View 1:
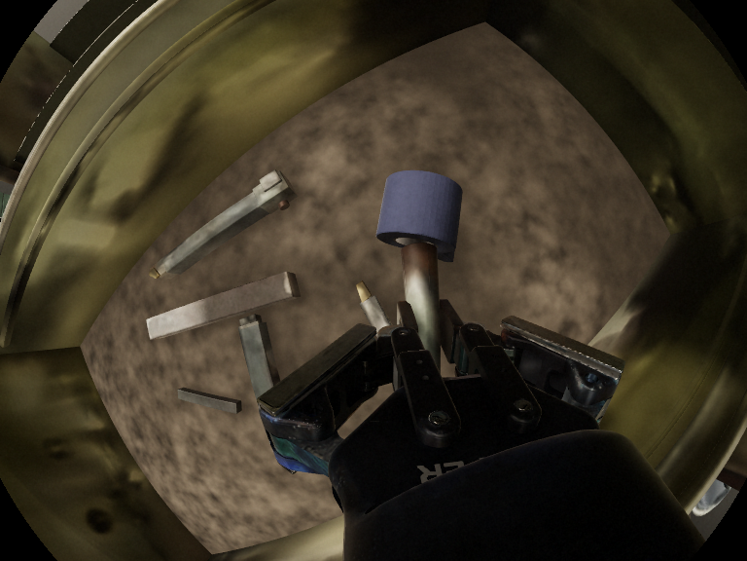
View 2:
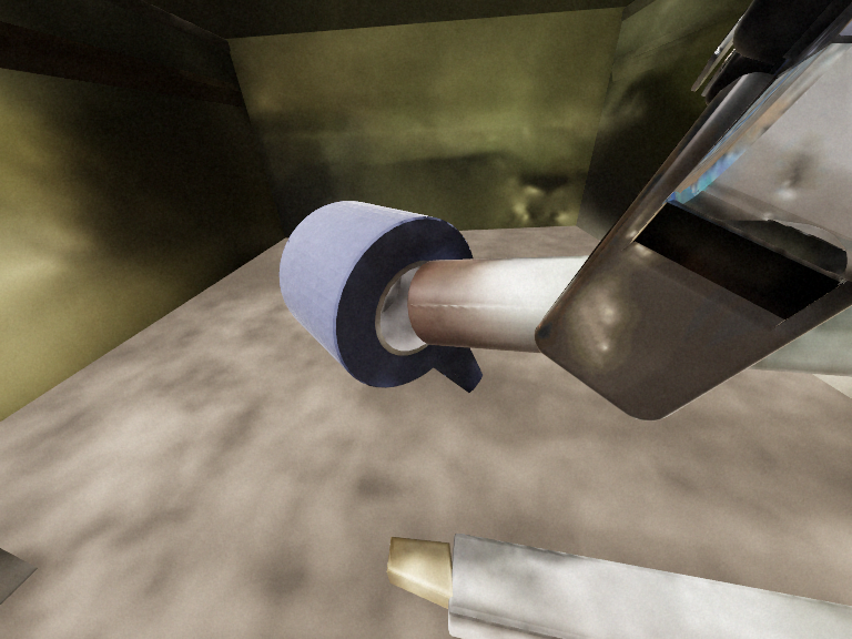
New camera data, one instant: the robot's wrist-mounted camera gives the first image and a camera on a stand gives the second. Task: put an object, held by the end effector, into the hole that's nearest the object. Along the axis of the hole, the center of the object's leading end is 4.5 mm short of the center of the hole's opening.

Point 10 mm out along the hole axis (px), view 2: x=442, y=323
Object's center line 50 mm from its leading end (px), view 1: x=424, y=332
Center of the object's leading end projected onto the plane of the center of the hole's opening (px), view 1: x=419, y=243
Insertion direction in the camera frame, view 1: [0.18, -0.98, 0.06]
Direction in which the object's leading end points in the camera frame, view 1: [-0.02, -0.95, 0.32]
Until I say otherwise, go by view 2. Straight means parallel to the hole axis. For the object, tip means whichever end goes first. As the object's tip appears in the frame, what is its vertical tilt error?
Tip tilted down
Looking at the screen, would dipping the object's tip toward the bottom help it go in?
No
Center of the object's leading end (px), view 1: x=418, y=250
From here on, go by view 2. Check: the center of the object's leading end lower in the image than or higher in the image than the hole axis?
Higher
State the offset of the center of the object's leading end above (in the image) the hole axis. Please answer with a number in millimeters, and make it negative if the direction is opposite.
4
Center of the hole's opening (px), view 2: x=418, y=310
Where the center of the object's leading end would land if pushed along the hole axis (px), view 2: x=424, y=297
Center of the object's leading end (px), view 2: x=435, y=303
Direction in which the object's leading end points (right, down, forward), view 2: [-0.77, -0.06, 0.64]
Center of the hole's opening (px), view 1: x=415, y=243
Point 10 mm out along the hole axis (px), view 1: x=413, y=259
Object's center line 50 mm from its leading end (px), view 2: x=678, y=310
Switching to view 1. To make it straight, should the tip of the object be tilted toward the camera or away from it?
The tip should be tilted 14.2° toward the camera.
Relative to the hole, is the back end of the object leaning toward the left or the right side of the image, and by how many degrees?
Toward the right side, 12.7 degrees
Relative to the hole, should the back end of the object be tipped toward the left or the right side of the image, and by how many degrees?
Toward the left side, 12.7 degrees
